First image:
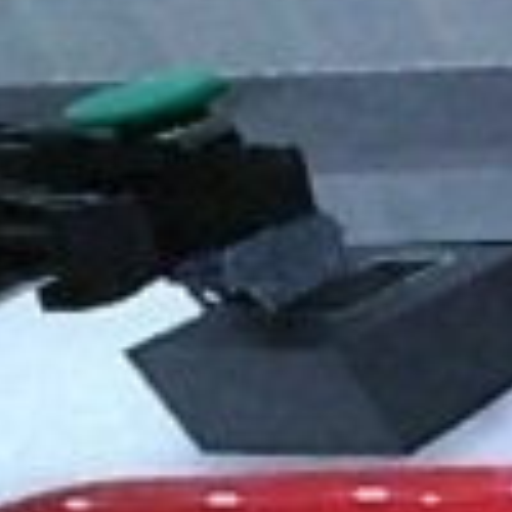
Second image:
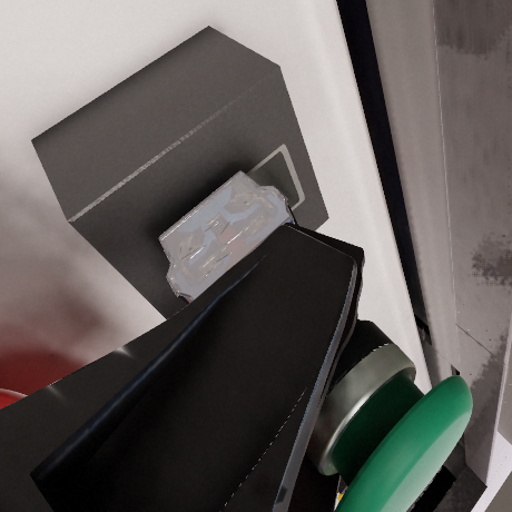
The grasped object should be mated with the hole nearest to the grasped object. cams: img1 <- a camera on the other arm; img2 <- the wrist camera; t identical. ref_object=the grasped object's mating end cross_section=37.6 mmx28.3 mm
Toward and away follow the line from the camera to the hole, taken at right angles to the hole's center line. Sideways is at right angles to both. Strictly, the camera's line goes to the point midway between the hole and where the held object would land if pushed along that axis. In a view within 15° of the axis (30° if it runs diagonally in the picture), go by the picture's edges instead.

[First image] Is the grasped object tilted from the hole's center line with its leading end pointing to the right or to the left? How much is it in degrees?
Right, 1°
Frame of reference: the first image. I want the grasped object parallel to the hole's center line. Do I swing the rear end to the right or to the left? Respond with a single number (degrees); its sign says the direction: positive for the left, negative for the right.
-1
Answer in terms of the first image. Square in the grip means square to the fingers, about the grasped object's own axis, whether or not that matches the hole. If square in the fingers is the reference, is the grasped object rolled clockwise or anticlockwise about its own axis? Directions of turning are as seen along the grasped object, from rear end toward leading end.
Anticlockwise
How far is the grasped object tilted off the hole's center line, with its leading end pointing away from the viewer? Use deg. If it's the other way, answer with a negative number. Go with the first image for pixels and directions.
1
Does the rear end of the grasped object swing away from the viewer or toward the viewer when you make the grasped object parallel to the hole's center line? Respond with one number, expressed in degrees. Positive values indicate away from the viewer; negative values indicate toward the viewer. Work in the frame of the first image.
1
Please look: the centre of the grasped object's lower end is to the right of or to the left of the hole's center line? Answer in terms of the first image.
Left
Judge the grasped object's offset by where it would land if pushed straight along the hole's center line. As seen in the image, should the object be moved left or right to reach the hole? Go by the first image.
Right
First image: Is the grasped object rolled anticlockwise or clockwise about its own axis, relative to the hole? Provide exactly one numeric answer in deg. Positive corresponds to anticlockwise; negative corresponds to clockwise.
2
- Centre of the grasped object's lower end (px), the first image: (281, 287)
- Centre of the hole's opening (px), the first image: (361, 285)
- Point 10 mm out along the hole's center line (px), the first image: (345, 261)
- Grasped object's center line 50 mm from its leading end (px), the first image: (189, 159)
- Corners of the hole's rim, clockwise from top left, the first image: (267, 314), (379, 258), (448, 258), (341, 314)
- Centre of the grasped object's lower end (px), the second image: (218, 227)
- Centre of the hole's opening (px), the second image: (249, 212)
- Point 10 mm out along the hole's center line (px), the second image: (266, 229)
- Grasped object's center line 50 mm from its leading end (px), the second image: (329, 365)
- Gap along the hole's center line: 6.7 mm
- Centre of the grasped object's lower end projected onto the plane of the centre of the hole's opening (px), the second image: (207, 214)
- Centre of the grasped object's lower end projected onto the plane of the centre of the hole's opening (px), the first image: (292, 303)
